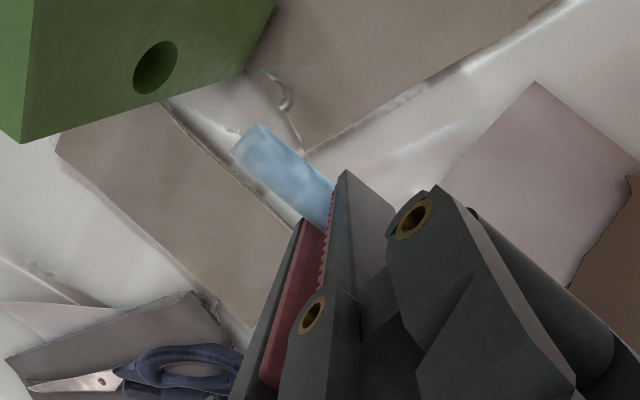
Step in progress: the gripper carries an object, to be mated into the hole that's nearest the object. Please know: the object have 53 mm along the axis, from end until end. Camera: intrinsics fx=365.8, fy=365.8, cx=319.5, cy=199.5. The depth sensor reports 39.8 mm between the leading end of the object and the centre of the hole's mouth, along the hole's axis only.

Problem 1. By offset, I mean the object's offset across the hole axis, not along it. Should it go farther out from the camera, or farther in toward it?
Farther out from the camera, 6.2 mm.

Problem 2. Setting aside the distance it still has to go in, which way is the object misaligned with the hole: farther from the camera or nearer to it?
Nearer

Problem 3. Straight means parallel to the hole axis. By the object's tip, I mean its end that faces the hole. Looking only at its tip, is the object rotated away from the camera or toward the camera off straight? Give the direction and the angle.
Toward the camera, 7°

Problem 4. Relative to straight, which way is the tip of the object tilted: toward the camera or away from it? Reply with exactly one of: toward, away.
toward

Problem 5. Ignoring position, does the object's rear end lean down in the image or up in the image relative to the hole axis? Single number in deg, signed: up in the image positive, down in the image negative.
-1
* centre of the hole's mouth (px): (156, 68)
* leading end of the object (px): (241, 137)
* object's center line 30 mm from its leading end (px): (310, 193)
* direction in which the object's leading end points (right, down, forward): [-0.76, -0.63, -0.15]
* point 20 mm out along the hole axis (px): (201, 104)
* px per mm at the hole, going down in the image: 2.9
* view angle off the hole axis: 62°
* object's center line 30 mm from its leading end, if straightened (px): (312, 192)
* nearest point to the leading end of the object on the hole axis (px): (246, 138)
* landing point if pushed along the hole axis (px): (147, 63)
